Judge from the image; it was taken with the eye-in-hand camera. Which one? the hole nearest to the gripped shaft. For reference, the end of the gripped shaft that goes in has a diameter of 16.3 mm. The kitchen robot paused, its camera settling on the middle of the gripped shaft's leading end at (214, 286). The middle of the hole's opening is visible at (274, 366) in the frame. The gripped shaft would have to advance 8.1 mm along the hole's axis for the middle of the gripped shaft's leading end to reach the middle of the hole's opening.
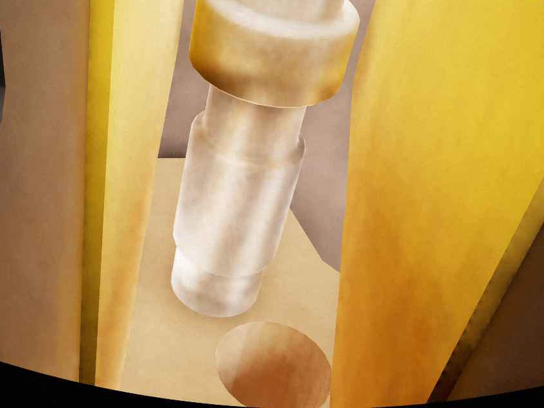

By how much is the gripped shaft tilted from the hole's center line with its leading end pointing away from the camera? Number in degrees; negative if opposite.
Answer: 2
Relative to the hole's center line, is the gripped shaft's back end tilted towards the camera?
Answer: yes
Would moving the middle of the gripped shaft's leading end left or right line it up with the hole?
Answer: right
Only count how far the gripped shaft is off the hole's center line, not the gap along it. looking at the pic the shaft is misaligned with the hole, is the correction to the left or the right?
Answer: to the right
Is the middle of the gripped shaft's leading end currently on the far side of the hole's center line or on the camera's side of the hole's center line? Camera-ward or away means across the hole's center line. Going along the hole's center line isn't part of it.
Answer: far side
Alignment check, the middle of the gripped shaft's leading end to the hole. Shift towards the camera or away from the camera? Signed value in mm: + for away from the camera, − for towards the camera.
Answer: -5.0
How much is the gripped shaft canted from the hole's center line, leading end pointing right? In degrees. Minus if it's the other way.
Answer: -1
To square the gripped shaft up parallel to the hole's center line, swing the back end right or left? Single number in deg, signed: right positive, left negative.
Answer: -1
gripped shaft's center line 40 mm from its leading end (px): (266, 68)
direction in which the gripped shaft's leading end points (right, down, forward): [-0.17, 0.80, 0.57]
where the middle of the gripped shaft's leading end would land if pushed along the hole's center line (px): (205, 322)
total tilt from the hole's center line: 2 degrees
